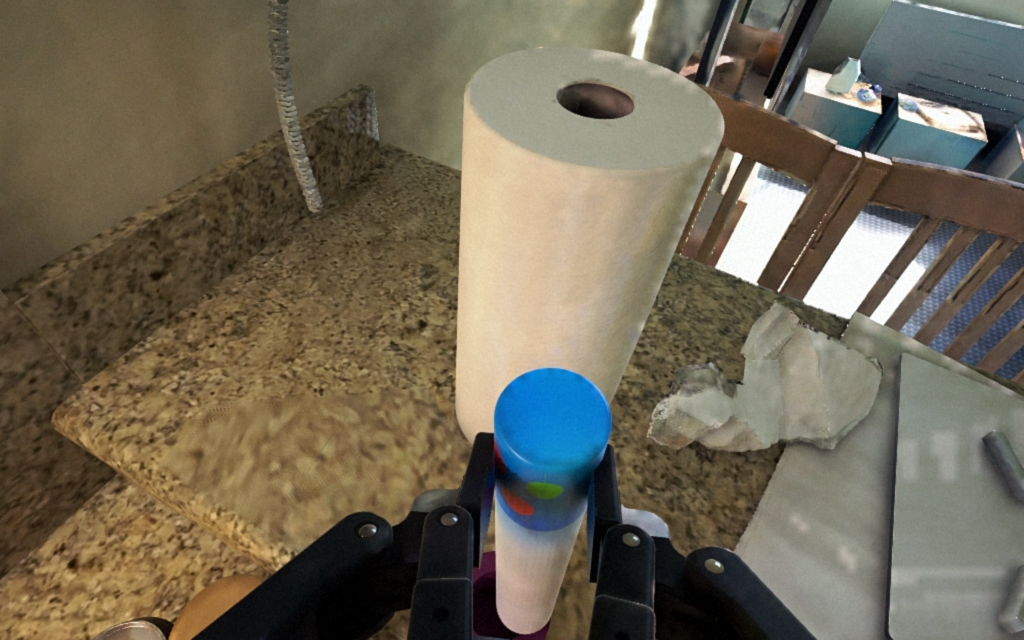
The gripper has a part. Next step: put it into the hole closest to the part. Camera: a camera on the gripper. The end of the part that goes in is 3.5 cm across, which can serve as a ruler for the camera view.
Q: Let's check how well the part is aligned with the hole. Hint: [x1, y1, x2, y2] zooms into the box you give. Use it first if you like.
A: [440, 420, 660, 640]
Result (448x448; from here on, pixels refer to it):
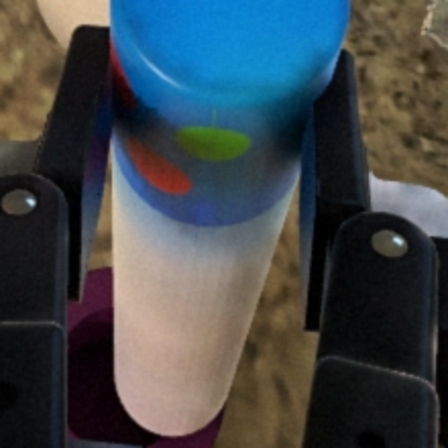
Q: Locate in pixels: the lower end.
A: (172, 370)
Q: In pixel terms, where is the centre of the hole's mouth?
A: (120, 377)
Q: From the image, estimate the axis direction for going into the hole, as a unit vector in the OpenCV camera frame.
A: [-0.10, 0.67, 0.74]
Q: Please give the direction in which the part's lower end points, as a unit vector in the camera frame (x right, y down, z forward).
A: [0.00, 0.65, 0.76]
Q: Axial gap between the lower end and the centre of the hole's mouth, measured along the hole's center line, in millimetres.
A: Can't tell exactly when looking along the axis: about 0 to 27 mm. A look from the side would settle it.
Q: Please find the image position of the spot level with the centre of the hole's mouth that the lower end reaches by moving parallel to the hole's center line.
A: (169, 378)
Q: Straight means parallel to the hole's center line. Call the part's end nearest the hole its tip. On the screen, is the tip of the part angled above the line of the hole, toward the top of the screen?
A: Yes
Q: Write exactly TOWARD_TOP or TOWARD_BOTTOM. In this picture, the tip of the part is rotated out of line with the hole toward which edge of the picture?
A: TOWARD_TOP
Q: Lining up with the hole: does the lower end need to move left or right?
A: Left
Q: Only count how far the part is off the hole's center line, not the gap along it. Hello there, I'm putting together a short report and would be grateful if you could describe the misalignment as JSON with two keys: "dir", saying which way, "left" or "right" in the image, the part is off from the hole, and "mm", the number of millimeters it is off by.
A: {"dir": "right", "mm": 14.8}
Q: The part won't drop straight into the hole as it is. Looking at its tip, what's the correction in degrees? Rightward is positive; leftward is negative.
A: -6°
